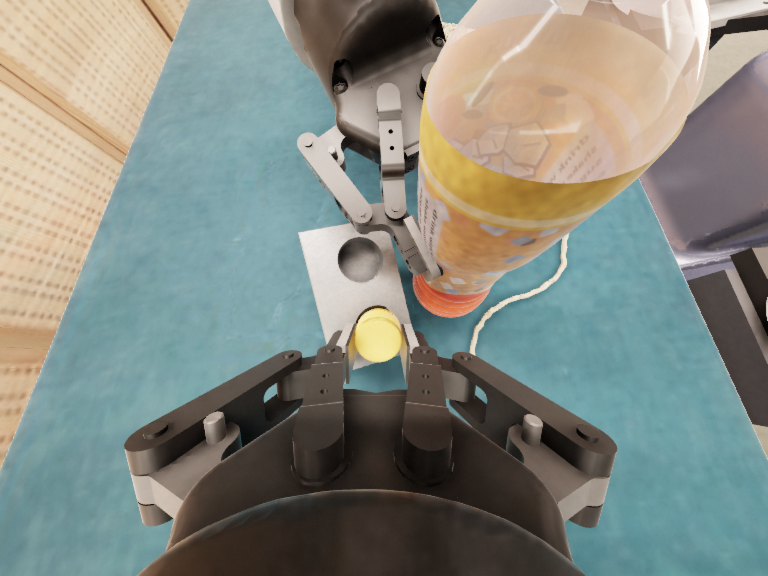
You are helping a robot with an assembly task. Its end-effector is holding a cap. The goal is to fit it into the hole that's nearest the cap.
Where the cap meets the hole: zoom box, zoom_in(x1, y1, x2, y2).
zoom_in(310, 270, 410, 370)
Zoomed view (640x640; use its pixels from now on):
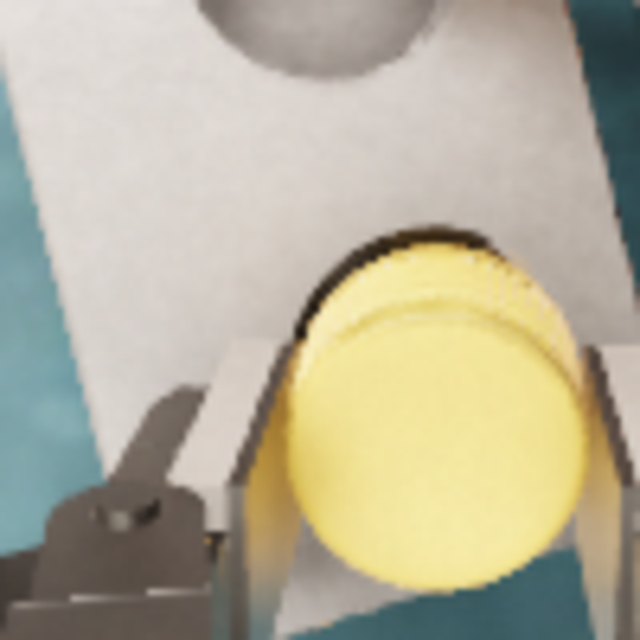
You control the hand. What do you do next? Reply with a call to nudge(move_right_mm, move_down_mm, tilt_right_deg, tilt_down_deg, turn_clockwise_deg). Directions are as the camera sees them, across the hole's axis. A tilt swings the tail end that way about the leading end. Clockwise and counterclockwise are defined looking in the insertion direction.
nudge(0.7, 0.1, 12, -11, 0)
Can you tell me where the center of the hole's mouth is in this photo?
[432, 370]
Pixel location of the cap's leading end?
[439, 380]
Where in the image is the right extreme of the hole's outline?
[571, 366]
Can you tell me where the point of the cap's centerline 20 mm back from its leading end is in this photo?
[437, 452]
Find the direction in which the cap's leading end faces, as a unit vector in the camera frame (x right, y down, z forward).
[-0.01, -0.17, 0.99]
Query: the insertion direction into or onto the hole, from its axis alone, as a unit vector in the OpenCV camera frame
[-0.22, 0.02, 0.98]
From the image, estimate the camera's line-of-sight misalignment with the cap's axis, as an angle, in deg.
20°
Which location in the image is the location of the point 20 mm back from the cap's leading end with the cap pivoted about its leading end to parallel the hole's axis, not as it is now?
[480, 413]
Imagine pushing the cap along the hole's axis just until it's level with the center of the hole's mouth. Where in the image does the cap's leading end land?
[426, 370]
